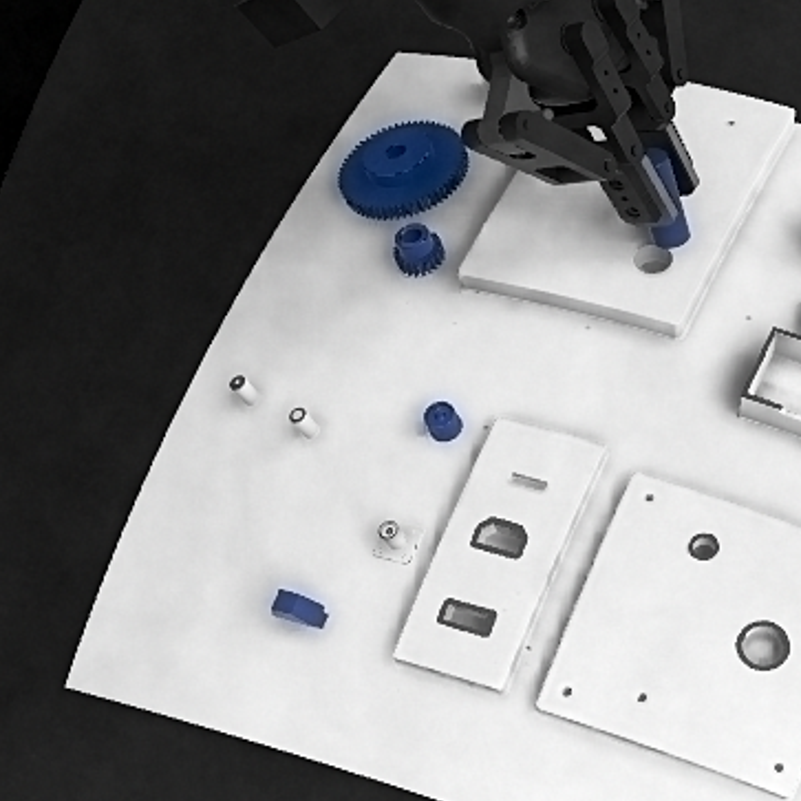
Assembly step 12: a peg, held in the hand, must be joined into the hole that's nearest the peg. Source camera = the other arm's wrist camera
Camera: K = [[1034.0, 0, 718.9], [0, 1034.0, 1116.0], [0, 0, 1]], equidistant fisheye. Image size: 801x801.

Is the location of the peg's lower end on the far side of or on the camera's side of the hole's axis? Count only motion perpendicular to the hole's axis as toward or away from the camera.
Far side
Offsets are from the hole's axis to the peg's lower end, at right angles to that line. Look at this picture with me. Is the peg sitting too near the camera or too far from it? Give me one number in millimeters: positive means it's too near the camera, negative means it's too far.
-6.3 mm
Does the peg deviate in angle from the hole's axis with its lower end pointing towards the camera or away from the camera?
Towards
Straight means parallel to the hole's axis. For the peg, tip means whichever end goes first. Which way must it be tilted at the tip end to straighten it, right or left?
left
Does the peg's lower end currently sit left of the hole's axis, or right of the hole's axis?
Right
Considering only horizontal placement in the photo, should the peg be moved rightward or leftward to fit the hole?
It should be moved leftward.
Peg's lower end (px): (672, 238)
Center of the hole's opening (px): (652, 258)
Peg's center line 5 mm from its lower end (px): (669, 230)
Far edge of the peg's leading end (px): (672, 227)
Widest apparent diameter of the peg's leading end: 38 px
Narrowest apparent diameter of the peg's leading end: 21 px
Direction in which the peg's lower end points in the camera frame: [0.16, 0.00, 0.99]
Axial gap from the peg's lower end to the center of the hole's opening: 7.6 mm
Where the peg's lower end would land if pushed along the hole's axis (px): (672, 247)
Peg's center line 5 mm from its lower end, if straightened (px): (671, 231)
